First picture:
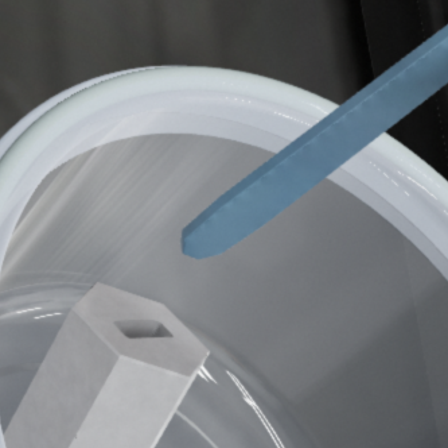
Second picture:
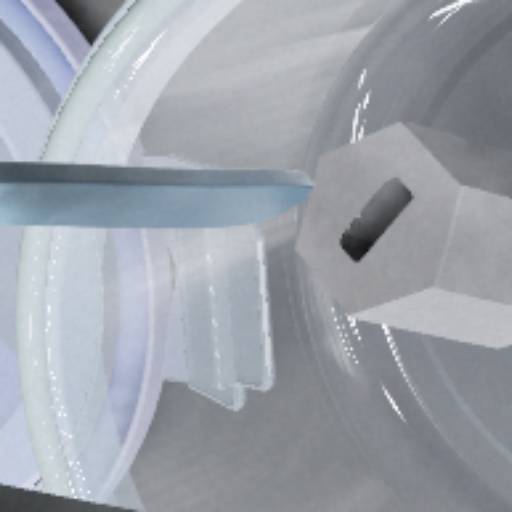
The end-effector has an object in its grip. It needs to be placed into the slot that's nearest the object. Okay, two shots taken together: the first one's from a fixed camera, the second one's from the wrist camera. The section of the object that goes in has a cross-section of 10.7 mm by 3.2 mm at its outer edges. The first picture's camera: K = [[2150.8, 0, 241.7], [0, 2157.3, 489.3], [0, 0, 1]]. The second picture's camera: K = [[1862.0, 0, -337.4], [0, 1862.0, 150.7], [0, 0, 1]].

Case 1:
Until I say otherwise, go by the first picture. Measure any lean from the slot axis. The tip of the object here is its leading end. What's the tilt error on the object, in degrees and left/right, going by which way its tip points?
19° left
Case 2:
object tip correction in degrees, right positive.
19
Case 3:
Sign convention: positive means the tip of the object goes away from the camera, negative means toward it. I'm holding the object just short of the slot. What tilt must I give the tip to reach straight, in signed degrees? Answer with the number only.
-7
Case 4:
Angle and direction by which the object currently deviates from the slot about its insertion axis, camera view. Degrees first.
16° clockwise
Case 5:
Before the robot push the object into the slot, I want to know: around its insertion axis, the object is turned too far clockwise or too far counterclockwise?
Too far clockwise
